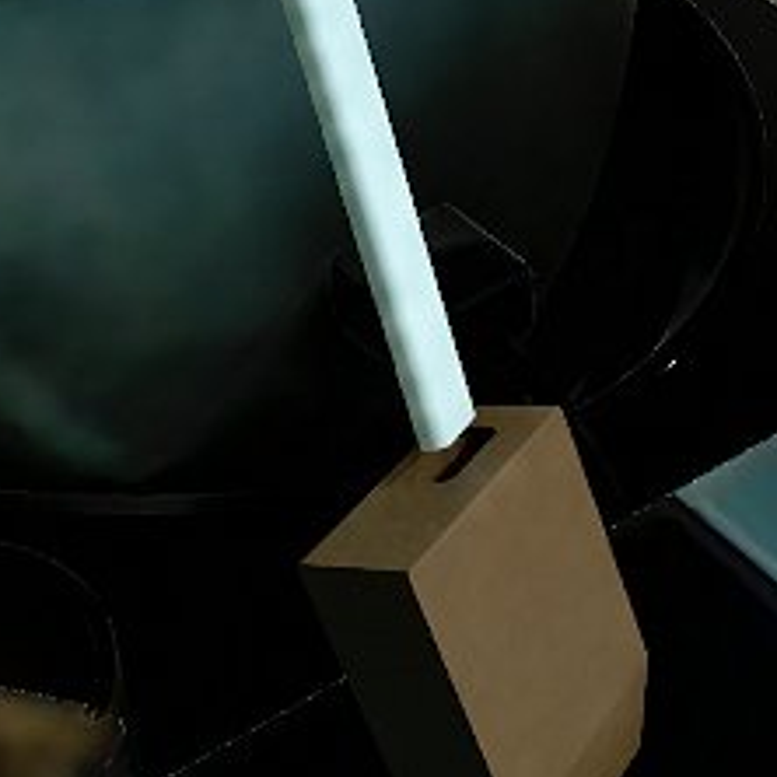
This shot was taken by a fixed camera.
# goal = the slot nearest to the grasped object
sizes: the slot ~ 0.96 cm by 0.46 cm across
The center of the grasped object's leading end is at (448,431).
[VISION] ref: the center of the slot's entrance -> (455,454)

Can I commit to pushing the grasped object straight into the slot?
No. Swing the grasped object's tail end 4° to the left and 6° nearer to the camera, pivoting on its leading end. Turn it 13° clockwise, as seen from its tail end. Then slide it straight in.
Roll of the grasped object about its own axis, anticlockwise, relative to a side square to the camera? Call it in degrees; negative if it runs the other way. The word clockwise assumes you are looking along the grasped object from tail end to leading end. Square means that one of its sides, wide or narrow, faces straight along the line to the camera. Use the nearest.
-29
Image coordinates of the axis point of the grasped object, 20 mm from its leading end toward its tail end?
(387,227)
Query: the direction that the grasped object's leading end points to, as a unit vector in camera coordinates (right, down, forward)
[0.20, 0.90, 0.38]
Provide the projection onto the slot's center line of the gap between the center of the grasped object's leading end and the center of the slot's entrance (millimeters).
3
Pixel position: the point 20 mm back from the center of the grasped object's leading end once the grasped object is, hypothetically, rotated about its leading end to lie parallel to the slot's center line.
(373,239)
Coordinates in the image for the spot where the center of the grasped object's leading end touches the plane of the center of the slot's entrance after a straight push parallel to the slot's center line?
(457,456)
